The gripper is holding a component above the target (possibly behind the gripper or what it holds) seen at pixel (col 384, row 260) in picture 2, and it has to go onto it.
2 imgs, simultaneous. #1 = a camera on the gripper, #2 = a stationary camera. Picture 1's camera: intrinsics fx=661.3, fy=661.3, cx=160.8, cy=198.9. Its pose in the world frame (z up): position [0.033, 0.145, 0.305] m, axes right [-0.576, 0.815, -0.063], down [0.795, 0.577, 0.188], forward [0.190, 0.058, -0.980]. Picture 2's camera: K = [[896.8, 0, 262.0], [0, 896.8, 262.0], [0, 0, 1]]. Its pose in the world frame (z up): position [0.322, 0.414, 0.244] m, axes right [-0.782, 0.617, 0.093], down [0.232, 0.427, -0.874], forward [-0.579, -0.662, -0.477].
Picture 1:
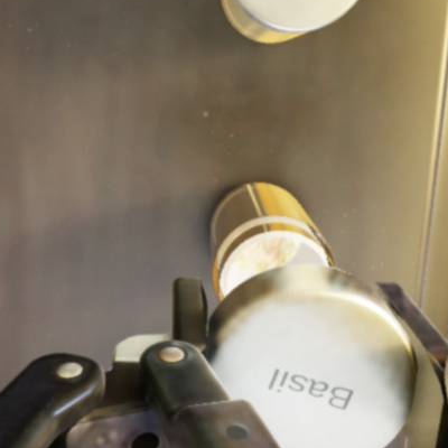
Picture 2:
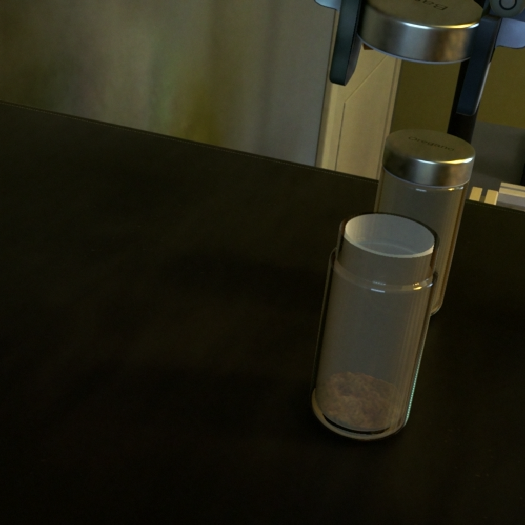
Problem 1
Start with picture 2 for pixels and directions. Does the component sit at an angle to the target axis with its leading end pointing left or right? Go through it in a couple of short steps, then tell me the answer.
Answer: Leading end at (416, 39)
10 mm back along its center line: (421, 12)
If it were straight, that would be at (420, 11)
The difference has a component of 1.0 px right
At about 2.82 px/mm, that's 1.0 / 2.82 = 0.4 mm
Its tail end leans asin(0.4 / 10) = 2° that way, so its leading end points left
=> left
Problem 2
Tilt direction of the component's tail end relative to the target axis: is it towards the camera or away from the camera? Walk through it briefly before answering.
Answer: If it were straight, the component would be seen about 77° from end-on
It's seen about 70° from end-on
Its tail end leans 77 - 70 = 7° towards the camera, so its leading end points away from the camera
=> towards
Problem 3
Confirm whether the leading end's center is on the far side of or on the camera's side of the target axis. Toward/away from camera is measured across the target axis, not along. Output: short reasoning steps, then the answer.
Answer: Picture 2: leading end at (416, 39), target at (384, 260)
Picture 1: leading end at (298, 354), target at (274, 277)
Let g be the gap along the axis, d the offset away from picture 2's camera, and s the offset to the right in picture 2
s ≈ -3.1 mm
In picture 2 it looks 81.0 mm out along the axis: 0.89 g + 0.46 d = 81.0
In picture 1 it looks 17.8 mm out along the axis: 0.32 g - 0.92 d + 0.24 s = 17.8
Solving: g = 86.0 mm, d = 9.7 mm
=> far side
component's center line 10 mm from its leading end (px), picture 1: (307, 379)
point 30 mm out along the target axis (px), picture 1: (284, 306)
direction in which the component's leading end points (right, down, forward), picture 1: [0.02, -0.29, 0.96]
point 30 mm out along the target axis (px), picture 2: (397, 192)
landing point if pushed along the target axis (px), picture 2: (379, 248)
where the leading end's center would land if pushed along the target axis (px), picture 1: (264, 251)
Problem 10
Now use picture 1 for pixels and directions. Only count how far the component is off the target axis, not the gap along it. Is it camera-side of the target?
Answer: Yes.
